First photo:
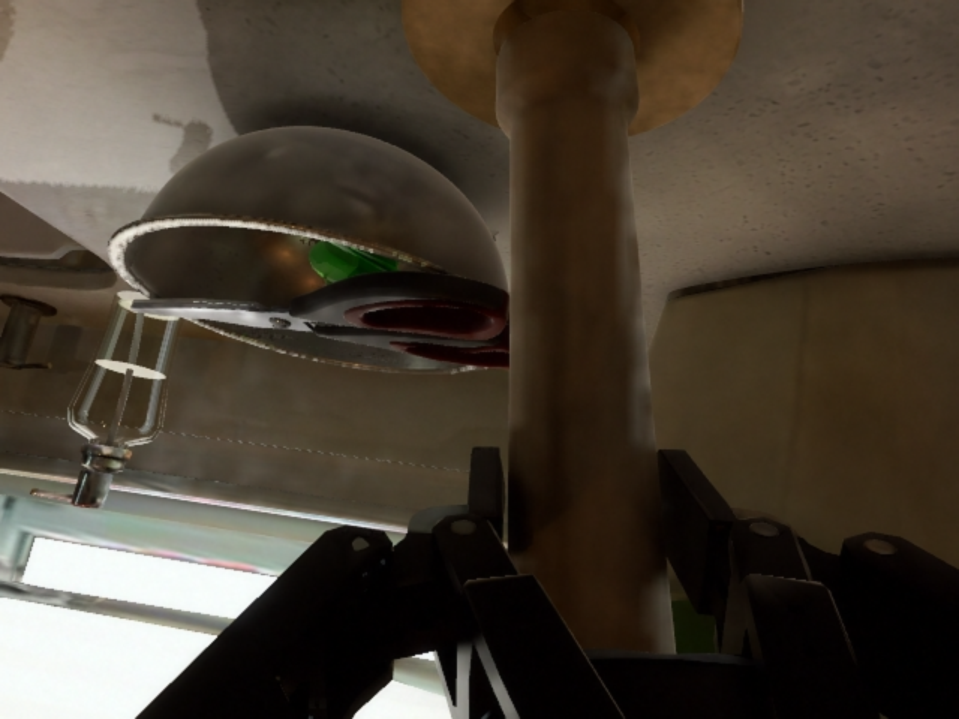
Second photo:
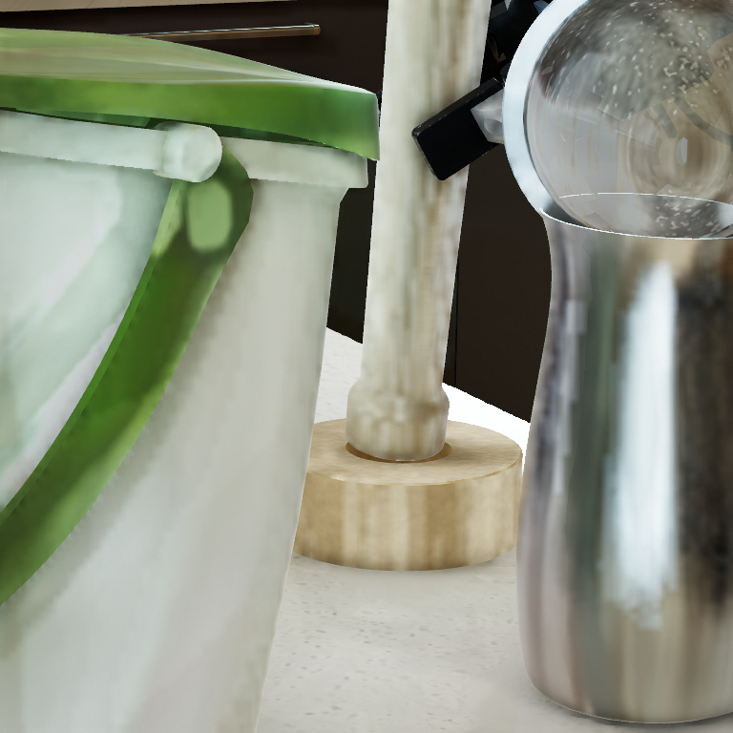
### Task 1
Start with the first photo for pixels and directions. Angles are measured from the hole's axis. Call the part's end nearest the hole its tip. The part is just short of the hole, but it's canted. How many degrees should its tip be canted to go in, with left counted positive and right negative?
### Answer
-8°
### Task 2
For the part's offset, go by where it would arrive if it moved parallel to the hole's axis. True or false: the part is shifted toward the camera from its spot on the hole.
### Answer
False
